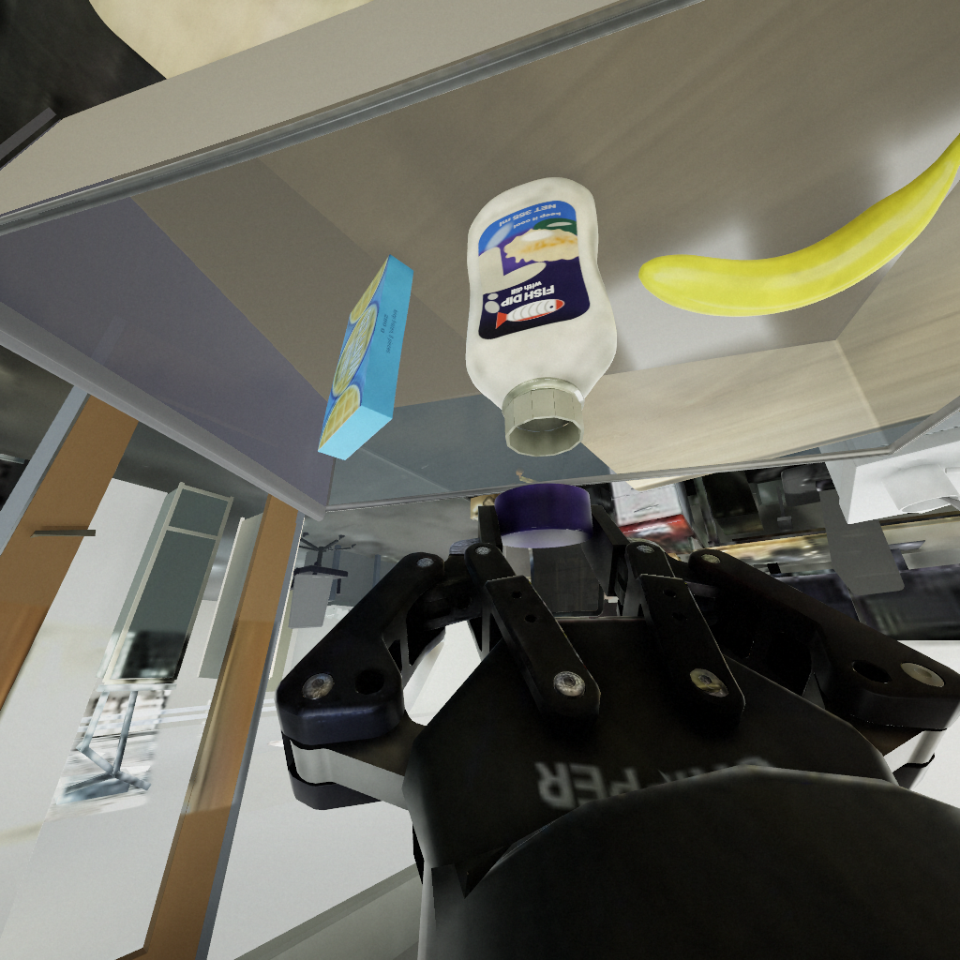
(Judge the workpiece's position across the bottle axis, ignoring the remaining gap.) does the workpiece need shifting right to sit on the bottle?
yes
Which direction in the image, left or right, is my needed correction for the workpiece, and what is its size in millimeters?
Right, 3.7 mm
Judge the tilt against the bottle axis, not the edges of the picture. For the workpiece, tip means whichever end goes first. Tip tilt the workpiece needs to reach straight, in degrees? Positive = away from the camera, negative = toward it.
+5°
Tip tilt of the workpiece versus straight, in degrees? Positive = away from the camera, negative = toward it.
-5°
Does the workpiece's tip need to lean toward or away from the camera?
It needs to lean away from the camera.
